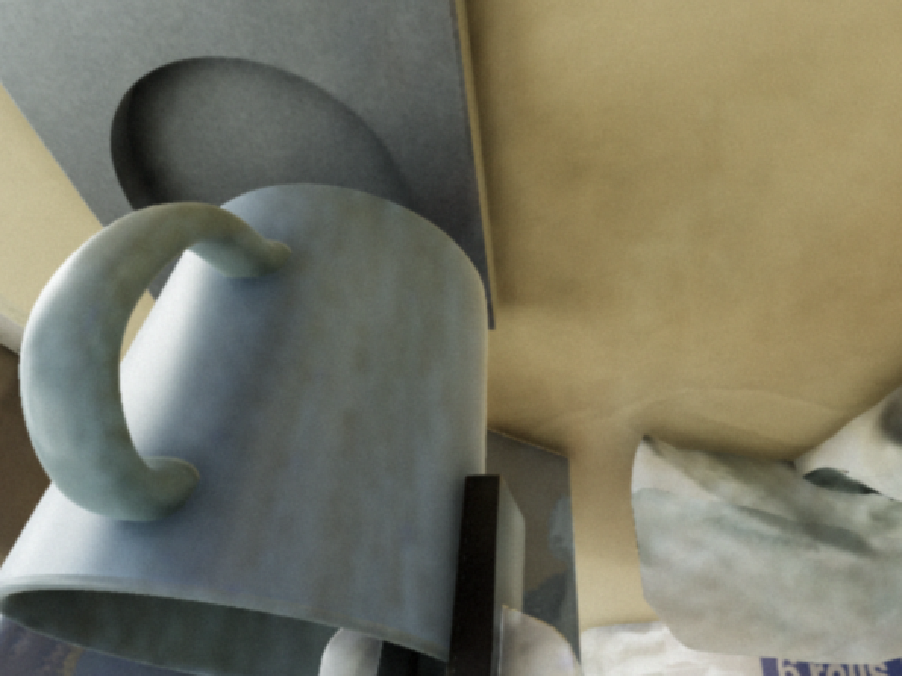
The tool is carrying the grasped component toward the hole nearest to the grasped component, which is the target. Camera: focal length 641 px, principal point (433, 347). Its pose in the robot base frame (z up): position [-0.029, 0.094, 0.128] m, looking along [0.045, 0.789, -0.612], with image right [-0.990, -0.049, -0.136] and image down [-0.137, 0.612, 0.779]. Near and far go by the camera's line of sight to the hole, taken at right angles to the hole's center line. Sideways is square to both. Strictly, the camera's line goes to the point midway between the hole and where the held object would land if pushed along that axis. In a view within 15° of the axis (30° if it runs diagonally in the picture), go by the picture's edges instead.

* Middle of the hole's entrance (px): (263, 201)
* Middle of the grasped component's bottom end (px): (340, 296)
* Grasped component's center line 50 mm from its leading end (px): (296, 467)
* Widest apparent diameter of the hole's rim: 320 px
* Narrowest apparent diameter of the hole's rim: 218 px
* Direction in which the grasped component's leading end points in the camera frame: [0.12, -0.81, 0.58]
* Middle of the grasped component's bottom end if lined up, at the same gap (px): (233, 265)
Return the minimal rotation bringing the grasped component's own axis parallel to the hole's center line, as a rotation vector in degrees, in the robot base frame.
[2, 1, 0]
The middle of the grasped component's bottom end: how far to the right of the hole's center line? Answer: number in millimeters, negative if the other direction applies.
28.7
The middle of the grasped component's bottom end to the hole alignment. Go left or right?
Left
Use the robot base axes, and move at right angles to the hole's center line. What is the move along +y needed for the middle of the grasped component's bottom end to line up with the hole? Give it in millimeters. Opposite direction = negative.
-6.8
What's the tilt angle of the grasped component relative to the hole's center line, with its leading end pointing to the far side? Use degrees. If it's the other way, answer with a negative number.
-2
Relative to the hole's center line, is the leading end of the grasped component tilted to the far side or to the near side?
Near side
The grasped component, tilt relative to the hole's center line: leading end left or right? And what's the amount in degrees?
Left, 2 degrees
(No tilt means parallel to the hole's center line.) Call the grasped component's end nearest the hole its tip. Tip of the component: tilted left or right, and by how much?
Left by 2°
